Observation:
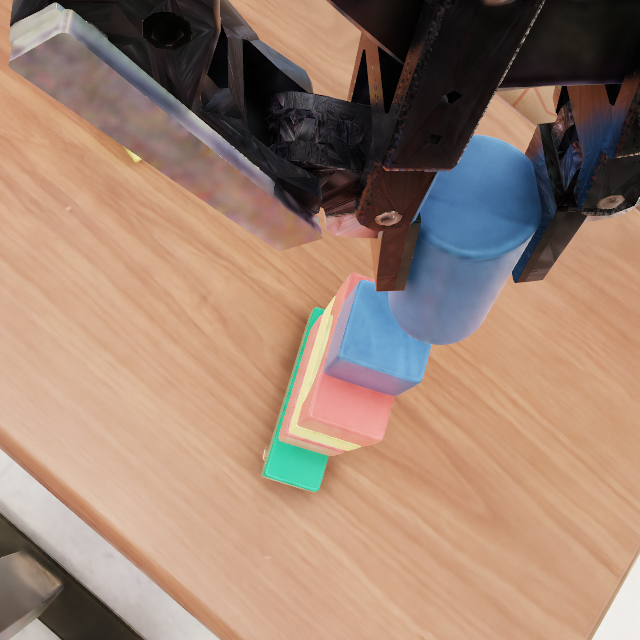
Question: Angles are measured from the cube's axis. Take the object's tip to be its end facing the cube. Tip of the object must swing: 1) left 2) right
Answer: 1
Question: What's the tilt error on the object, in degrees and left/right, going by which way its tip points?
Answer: 12° right
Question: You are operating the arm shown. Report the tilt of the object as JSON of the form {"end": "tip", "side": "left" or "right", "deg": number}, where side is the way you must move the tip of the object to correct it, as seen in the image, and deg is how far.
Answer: {"end": "tip", "side": "left", "deg": 12}
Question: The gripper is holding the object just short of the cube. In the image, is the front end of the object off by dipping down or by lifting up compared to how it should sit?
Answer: down
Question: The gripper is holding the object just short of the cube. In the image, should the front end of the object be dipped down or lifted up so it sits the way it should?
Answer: up
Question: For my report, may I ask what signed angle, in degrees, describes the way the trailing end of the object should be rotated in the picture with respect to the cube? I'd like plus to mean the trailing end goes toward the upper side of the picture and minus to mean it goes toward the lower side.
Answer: -4°
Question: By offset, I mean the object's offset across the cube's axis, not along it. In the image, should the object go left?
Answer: Yes
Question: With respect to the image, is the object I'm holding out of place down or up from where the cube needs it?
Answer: up
